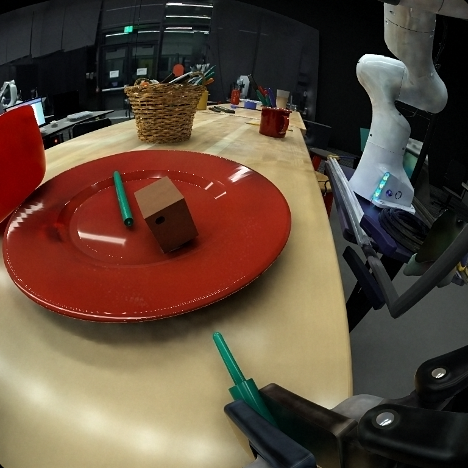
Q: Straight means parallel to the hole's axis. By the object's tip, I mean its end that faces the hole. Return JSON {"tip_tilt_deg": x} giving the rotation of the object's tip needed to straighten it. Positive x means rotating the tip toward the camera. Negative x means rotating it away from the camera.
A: {"tip_tilt_deg": -7}
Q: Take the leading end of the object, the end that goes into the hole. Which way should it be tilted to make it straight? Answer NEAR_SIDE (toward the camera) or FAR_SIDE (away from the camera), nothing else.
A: FAR_SIDE
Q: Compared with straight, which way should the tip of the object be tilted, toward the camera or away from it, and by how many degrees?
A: Away from the camera, 7°
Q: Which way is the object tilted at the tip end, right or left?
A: Right
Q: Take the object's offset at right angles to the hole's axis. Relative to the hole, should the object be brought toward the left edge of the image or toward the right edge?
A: It should be brought toward the right edge.
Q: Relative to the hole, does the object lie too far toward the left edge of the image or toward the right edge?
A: It lies too far toward the left edge.
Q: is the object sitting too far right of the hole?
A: no
